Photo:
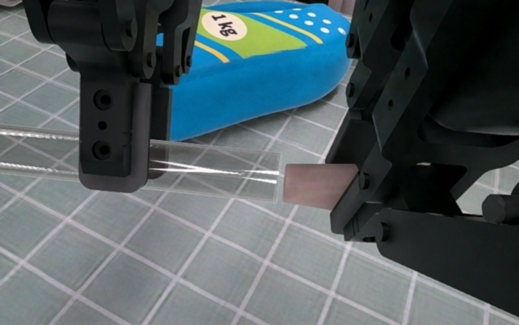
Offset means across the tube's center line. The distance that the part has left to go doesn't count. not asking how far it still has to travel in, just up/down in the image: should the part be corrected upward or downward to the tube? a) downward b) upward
b

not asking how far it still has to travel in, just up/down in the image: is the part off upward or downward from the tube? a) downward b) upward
a
